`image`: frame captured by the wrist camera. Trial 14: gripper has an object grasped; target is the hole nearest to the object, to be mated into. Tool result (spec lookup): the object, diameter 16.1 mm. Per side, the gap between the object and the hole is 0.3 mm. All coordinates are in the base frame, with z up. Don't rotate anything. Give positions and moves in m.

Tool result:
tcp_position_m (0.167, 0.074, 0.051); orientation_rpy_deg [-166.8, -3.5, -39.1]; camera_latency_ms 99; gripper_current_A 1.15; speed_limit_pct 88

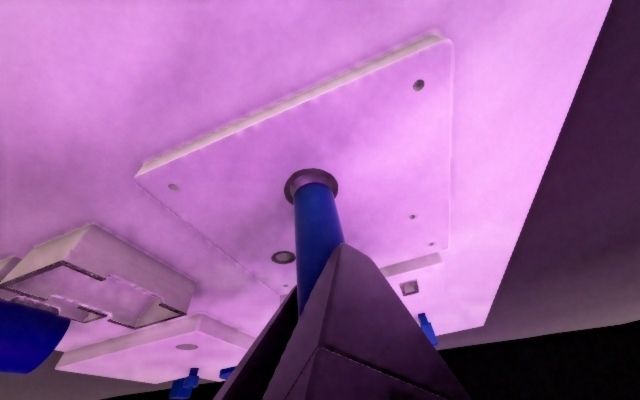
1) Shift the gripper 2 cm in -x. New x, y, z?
(0.147, 0.074, 0.051)

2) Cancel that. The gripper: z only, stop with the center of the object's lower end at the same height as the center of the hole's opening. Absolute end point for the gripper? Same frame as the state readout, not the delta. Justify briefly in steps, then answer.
Now at (0.167, 0.074, 0.051)
Move by (0.000, 0.000, -0.002)
x: 0.167 + 0.000 = 0.167
y: 0.074 + 0.000 = 0.074
z: 0.051 - 0.002 = 0.049
Answer: (0.167, 0.074, 0.049)
